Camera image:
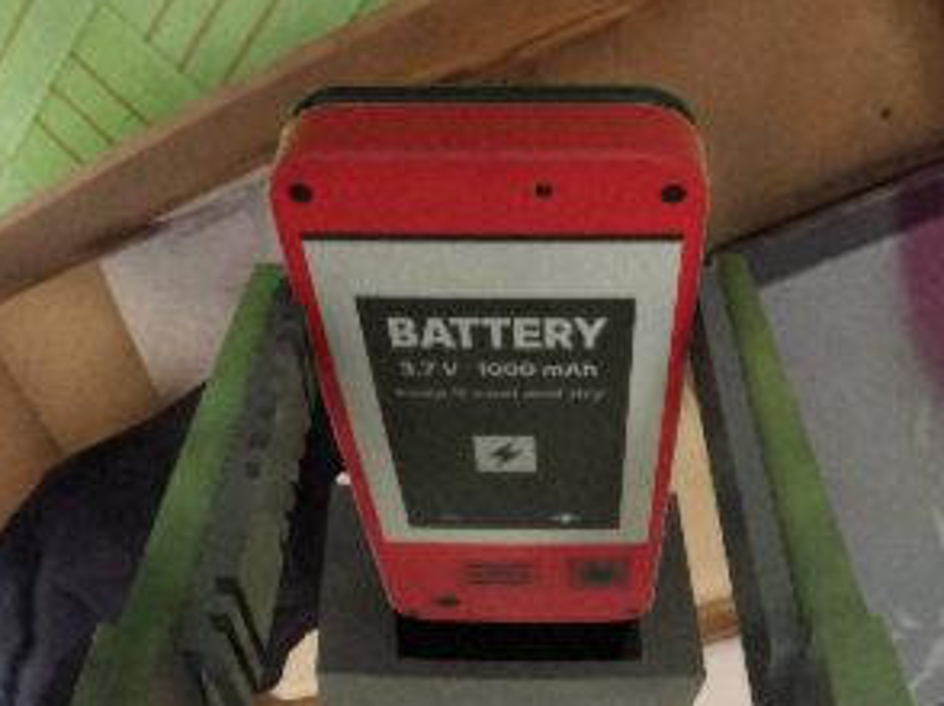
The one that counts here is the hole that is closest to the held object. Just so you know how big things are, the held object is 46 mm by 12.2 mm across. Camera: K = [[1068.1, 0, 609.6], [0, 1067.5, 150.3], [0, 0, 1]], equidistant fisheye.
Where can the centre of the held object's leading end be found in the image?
(522, 594)

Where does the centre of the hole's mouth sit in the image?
(518, 631)

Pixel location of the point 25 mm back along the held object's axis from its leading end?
(516, 531)

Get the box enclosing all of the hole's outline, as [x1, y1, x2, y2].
[393, 599, 643, 659]

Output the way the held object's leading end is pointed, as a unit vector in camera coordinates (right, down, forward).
[-0.03, 0.75, 0.66]

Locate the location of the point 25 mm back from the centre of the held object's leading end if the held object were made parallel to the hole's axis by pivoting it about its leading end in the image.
(534, 520)

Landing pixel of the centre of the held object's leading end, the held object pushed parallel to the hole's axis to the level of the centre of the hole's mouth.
(517, 623)

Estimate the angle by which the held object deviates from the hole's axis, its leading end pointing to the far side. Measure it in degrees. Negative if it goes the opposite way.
6

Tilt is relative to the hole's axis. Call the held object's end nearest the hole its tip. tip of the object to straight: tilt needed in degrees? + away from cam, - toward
-6°

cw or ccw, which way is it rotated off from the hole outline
cw

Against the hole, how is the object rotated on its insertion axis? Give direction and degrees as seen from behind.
Clockwise 3°

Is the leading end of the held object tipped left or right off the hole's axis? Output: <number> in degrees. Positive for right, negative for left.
6

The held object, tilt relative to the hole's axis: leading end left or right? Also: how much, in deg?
right, 6°
